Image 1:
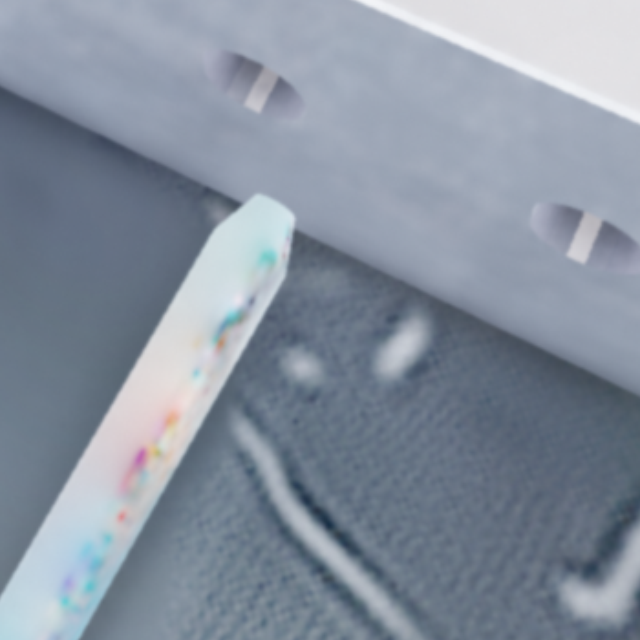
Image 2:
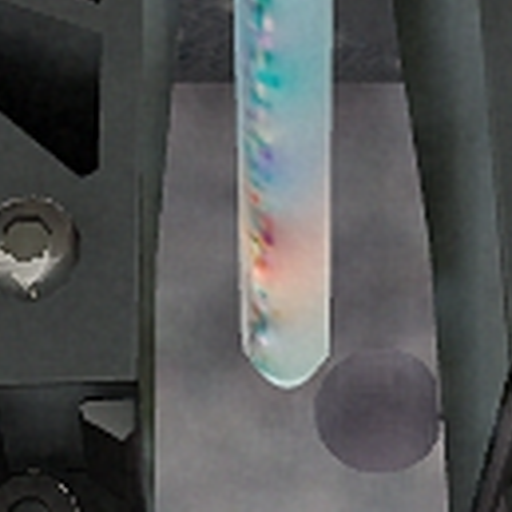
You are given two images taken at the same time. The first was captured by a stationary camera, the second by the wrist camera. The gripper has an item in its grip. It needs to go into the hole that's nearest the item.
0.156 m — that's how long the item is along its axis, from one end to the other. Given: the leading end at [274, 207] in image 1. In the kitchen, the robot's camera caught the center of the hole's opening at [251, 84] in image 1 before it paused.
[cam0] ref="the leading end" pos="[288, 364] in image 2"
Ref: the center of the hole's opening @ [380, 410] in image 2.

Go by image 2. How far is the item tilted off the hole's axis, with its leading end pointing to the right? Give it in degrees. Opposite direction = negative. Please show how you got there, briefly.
Leading end at [288, 364]
30 mm back along its center line: [286, 156]
If it were straight, that would be at [261, 183]
The difference has a component of 27.9 px to the right
At about 13.86 px/mm, that's 27.9 / 13.86 = 2.0 mm
Its back end leans asin(2.0 / 30) = 4° that way, so its leading end points to the left
Answer: -4

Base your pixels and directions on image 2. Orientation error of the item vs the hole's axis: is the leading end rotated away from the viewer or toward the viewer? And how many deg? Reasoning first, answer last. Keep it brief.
Leading end at [288, 364]
30 mm back along its center line: [286, 156]
If it were straight, that would be at [261, 183]
The difference has a component of 24.1 px away from the viewer
At about 12.43 px/mm, that's 24.1 / 12.43 = 1.9 mm
Its back end leans asin(1.9 / 30) = 4° that way, so its leading end points toward the viewer
Answer: toward, 4°

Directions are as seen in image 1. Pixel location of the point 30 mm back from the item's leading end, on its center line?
[95, 519]

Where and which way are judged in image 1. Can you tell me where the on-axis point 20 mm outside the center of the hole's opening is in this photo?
[149, 273]

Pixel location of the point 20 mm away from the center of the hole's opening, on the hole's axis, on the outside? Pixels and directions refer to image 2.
[370, 302]

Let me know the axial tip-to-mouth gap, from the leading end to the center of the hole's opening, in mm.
9.8 mm

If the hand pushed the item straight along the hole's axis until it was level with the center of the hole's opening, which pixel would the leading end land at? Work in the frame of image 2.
[295, 415]

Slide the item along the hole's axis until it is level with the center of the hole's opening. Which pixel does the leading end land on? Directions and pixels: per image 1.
[321, 115]
